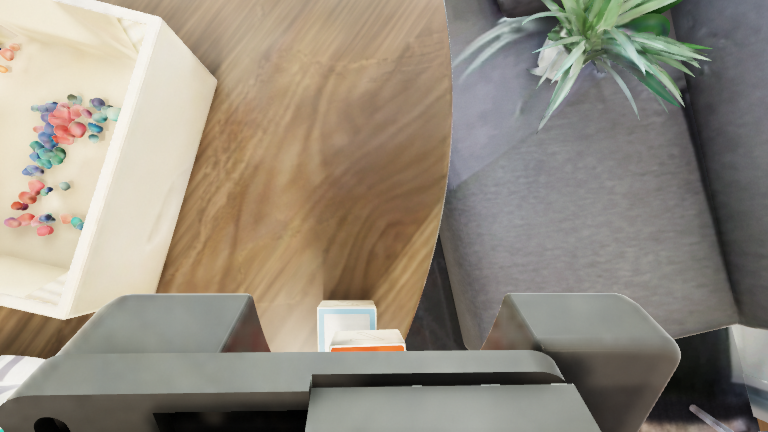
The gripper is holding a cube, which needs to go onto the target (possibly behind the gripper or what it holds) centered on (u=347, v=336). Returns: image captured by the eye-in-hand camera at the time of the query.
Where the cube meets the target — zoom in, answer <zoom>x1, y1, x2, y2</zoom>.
<zoom>300, 262, 470, 432</zoom>
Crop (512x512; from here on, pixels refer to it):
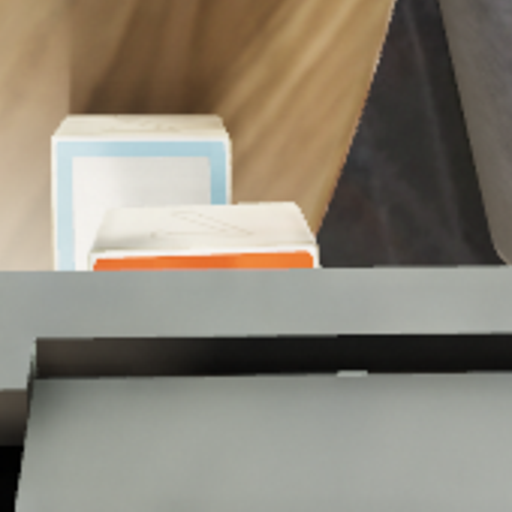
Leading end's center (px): (203, 304)
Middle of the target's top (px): (142, 224)
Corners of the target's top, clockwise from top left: (55, 141), (229, 137), (230, 308), (54, 313)
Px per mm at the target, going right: 6.1
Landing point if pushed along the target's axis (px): (202, 276)

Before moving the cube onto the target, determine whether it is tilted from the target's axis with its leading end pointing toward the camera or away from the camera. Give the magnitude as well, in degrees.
0 deg

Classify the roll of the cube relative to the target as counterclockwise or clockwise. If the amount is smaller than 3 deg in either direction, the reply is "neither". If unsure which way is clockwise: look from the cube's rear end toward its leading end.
neither

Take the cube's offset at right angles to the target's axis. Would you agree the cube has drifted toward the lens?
No

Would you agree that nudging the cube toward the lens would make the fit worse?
No

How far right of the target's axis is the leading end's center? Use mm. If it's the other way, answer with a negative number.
10

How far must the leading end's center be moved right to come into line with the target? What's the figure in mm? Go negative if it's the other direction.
-10
